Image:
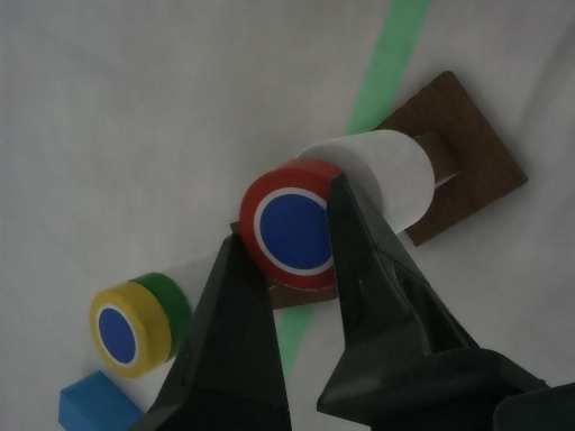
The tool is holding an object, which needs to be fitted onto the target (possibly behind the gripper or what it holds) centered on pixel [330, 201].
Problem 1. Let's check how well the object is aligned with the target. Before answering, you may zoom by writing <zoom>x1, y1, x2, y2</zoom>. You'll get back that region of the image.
<zoom>210, 110, 460, 360</zoom>
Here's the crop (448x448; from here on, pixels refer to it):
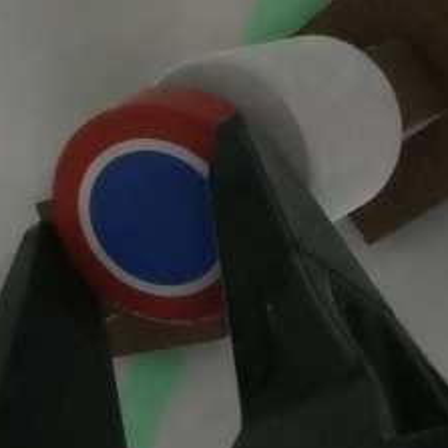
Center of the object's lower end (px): (181, 191)
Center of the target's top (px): (215, 164)
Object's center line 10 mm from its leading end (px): (161, 213)
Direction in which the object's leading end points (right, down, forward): [0.38, -0.37, 0.85]
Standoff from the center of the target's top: 7.1 mm
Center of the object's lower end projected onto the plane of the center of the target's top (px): (202, 183)

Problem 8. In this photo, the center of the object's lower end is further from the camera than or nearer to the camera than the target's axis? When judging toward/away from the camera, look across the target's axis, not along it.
Further

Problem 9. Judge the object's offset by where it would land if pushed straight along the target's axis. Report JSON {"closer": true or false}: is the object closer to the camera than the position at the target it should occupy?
{"closer": false}

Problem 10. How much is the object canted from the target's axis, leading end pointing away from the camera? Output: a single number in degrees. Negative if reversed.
9

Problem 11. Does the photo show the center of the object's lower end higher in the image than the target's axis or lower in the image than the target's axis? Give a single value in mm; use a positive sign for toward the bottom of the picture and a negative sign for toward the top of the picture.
2.3

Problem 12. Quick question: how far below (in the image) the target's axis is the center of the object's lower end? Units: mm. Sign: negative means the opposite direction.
2.3

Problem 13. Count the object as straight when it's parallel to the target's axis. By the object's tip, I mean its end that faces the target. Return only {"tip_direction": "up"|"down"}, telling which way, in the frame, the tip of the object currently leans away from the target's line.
{"tip_direction": "up"}

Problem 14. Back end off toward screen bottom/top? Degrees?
Toward screen bottom, 12°
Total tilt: 15°
